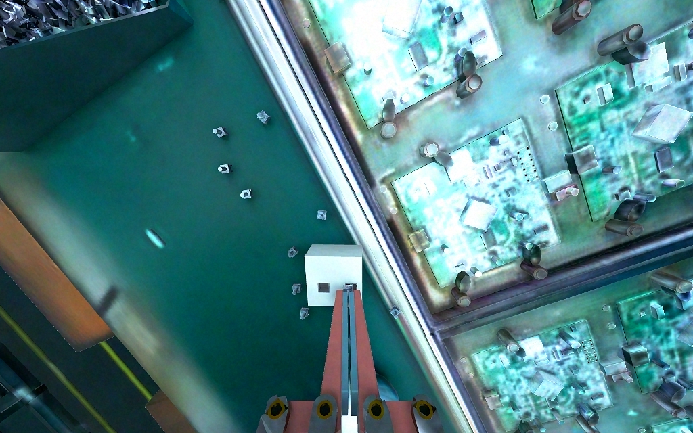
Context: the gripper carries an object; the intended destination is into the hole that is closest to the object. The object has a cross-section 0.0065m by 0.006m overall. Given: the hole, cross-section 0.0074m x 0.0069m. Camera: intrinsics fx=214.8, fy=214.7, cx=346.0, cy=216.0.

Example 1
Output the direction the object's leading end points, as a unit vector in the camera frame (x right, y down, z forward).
[0.02, -0.42, 0.91]
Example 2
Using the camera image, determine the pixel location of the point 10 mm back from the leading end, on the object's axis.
[348, 297]
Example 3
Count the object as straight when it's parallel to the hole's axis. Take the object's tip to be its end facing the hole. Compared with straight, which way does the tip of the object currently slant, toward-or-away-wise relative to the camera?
Toward the camera
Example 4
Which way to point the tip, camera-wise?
Away from the camera.
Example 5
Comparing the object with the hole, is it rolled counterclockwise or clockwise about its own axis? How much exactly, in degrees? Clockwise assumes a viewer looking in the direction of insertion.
Can't tell exactly from this view: somewhere between 1 degree counterclockwise and 30 degrees counterclockwise. A closer look or another angle would help.
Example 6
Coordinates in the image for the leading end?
[348, 286]
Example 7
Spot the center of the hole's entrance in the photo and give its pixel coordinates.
[351, 288]
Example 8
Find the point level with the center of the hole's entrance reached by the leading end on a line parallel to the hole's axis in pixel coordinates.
[348, 285]
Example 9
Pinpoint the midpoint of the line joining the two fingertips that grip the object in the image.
[348, 304]
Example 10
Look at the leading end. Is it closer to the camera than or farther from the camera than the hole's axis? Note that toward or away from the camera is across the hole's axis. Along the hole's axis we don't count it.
closer
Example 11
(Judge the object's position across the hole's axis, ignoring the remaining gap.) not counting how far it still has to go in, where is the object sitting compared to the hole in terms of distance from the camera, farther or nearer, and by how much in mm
nearer, 2 mm
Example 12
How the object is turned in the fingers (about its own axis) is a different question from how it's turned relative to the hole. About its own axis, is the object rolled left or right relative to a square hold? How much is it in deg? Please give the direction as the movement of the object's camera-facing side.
Hard to tell from this view: somewhere between 19 degrees left and 10 degrees right. I'd look again from closer, or from another side.
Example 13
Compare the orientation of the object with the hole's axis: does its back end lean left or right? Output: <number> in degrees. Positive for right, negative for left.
+4
